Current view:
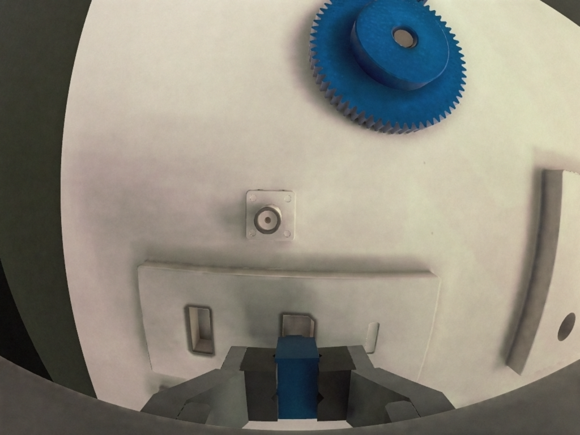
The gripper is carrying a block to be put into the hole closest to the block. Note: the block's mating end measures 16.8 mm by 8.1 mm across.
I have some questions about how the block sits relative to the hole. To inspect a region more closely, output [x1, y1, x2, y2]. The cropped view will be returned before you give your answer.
[270, 295, 410, 435]
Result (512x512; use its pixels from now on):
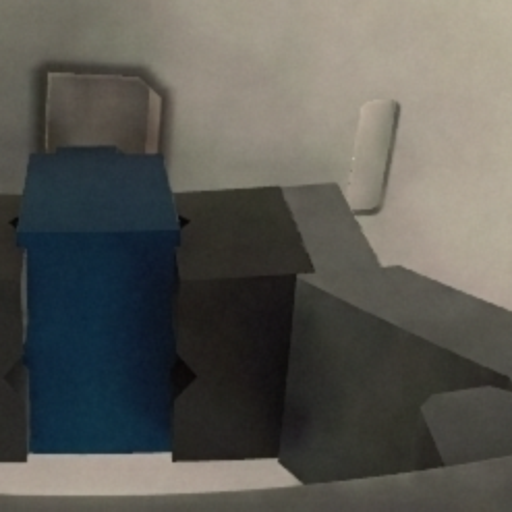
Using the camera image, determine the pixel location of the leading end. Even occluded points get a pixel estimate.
[97, 221]
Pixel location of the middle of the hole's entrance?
[101, 161]
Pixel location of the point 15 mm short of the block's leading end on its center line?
[99, 289]
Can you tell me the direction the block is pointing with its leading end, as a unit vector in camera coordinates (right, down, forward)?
[0.01, 0.07, 1.00]
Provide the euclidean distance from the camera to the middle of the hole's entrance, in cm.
10.8 cm
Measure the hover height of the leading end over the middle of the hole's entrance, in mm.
4.6
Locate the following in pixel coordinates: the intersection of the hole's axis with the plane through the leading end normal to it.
[102, 185]
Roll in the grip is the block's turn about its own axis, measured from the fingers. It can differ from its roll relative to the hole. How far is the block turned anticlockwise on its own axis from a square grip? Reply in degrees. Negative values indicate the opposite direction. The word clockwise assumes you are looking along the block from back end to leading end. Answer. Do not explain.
0.8
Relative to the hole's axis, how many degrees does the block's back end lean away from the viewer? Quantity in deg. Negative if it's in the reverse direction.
-10.2
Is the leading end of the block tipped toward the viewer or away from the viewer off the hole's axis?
Away
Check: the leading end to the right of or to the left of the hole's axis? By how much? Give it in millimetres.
0.6 mm left
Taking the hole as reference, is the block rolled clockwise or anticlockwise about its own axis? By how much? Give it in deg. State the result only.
3.0 degrees anticlockwise
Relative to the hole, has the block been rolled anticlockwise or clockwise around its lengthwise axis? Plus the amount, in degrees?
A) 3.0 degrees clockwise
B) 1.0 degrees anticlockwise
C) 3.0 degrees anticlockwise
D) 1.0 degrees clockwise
C
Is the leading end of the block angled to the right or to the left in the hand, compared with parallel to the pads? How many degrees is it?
0.3 degrees left
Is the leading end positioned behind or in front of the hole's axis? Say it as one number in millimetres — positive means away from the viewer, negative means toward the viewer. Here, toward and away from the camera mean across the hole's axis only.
4.4
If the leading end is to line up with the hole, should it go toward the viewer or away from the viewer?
Toward
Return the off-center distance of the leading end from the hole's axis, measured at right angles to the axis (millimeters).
4.4
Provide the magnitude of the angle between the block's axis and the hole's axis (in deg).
10.2
